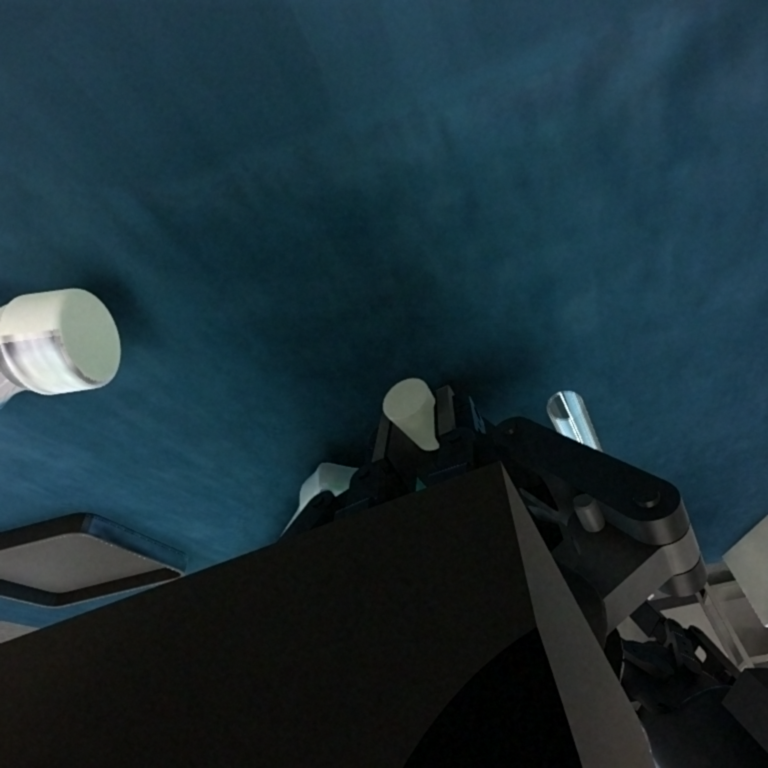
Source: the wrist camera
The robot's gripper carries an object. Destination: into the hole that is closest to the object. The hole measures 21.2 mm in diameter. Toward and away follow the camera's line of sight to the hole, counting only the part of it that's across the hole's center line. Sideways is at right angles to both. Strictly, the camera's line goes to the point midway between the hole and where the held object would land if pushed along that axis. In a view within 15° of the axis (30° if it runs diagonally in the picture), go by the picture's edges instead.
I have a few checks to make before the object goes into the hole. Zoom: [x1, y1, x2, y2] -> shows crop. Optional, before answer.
[370, 360, 510, 500]
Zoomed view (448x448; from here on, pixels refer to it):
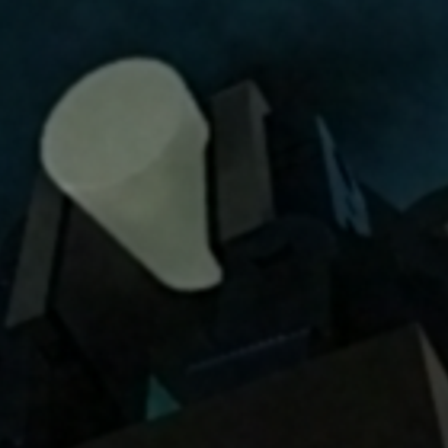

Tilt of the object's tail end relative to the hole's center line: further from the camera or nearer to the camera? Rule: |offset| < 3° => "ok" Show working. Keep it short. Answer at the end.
If it were straight, the object would be seen about 38° from end-on
It's seen about 42° from end-on
Its tail end leans 42 - 38 = 4° further from the camera, so its leading end points nearer to the camera
So: further

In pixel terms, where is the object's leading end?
x=204, y=239

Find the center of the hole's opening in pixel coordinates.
x=259, y=291

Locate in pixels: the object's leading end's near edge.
x=235, y=274

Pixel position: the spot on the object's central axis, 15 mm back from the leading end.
x=154, y=177

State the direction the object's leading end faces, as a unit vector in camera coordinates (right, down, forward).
[0.49, 0.61, 0.63]

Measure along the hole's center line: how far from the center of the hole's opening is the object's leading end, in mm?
16.9 mm

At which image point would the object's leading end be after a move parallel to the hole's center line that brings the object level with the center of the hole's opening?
x=254, y=295

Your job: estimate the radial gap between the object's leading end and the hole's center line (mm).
0.8
